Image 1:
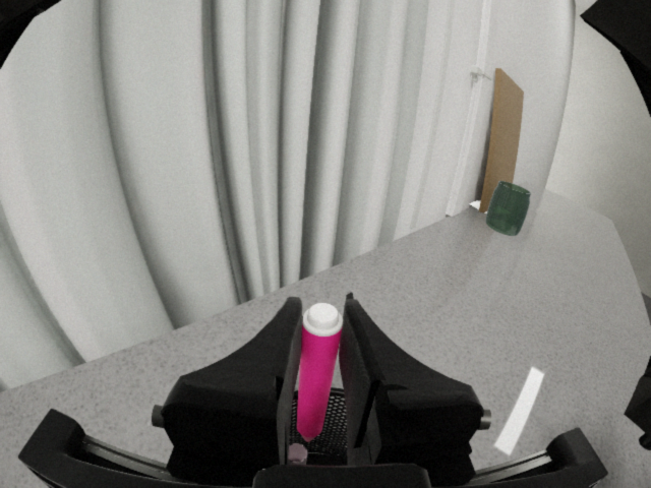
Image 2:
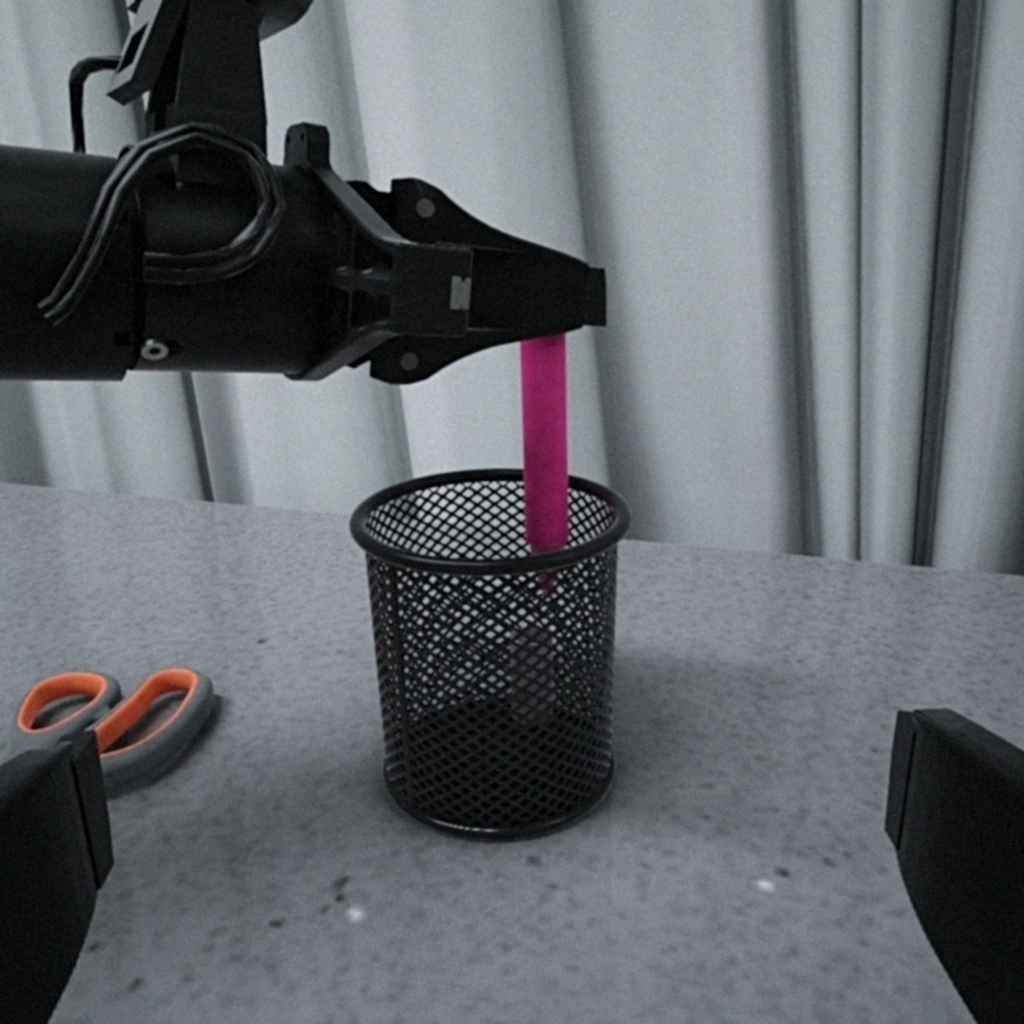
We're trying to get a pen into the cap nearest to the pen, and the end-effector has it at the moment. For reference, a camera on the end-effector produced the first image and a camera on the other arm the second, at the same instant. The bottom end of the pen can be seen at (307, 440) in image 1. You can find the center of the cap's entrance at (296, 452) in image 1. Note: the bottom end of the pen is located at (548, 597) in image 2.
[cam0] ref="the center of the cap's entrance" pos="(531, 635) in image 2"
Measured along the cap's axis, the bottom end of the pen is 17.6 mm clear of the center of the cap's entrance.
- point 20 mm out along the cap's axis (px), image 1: (297, 442)
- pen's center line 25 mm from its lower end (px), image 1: (309, 425)
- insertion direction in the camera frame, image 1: [-0.10, 0.87, 0.48]
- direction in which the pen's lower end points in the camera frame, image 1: [-0.09, 0.87, 0.48]
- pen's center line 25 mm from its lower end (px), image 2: (547, 533)
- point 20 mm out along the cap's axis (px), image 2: (530, 586)
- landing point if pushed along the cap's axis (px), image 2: (549, 640)
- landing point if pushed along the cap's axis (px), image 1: (306, 449)

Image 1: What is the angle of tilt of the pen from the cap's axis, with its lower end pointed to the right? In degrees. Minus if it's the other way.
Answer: 1

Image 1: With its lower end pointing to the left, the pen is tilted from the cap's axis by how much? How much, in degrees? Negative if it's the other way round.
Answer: -1

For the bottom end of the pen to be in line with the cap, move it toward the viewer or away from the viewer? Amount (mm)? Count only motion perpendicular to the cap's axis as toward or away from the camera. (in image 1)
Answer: 3.9 mm toward

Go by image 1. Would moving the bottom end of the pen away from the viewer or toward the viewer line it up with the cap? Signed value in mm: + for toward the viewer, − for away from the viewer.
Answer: 3.9
